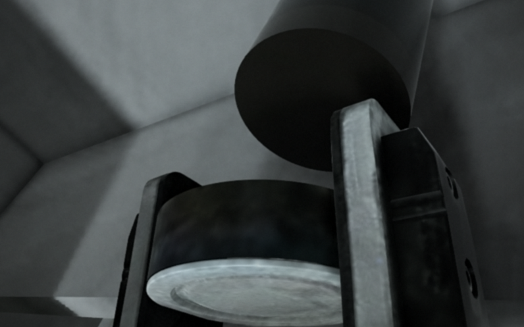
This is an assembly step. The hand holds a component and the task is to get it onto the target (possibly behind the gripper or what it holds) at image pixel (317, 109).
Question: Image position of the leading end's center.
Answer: (267, 232)
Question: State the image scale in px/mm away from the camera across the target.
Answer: 3.4
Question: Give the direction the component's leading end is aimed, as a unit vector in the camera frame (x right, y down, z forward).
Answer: [0.06, -0.89, 0.46]
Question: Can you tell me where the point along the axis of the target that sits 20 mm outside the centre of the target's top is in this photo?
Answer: (292, 172)
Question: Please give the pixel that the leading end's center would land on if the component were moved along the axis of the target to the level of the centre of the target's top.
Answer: (314, 112)
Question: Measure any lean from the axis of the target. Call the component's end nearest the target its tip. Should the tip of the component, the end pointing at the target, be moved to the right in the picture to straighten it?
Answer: Yes
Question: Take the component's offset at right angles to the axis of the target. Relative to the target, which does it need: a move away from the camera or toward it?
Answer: toward
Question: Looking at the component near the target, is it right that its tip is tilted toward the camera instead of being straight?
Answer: Yes
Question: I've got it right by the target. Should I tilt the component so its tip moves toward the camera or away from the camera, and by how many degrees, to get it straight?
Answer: Tip away from the camera, 9°
